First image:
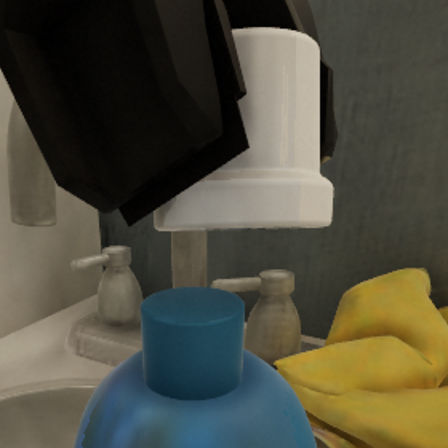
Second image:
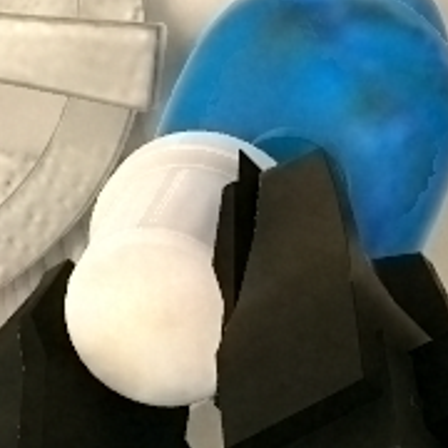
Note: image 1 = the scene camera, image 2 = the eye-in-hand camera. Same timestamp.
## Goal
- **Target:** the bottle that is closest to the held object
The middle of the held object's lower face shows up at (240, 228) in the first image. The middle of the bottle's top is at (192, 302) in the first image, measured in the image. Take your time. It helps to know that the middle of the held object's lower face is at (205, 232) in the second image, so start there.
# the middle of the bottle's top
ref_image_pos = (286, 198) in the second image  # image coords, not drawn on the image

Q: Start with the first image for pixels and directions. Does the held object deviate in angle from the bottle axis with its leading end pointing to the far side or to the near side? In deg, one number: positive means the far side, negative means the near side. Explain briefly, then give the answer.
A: If it were straight, the held object would be seen about 76° from end-on
It's seen about 91° from end-on
Its back end leans 91 - 76 = 15° to the far side, so its leading end points to the near side
=> -15
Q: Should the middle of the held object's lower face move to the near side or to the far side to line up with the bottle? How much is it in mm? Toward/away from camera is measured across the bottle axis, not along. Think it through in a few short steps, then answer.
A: Leading end at (240, 228), bottle at (192, 302)
Gap along the axis ≈ 9.2 mm
Pushed straight on, it lands at (238, 288)
Its miss has a component of 14.4 px to the far side
Scale that way ≈ 2.29 px/mm
Offset = 14.4 / 2.29 = 6.3 mm
=> near side, 6.3 mm
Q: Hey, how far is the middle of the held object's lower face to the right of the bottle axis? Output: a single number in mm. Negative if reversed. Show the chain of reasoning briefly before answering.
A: Leading end at (240, 228), bottle at (192, 302)
Gap along the axis ≈ 9.2 mm
Pushed straight on, it lands at (238, 288)
Its miss has a component of 45.7 px right
Scale that way ≈ 6.63 px/mm
Offset = 45.7 / 6.63 = 6.9 mm
=> 6.9
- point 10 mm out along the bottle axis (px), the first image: (191, 235)
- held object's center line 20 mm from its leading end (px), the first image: (243, 80)
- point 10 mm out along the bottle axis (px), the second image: (281, 211)
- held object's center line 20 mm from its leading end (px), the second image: (164, 307)
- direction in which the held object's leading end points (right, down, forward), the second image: [0.20, -0.25, 0.95]
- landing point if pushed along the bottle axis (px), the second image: (214, 219)
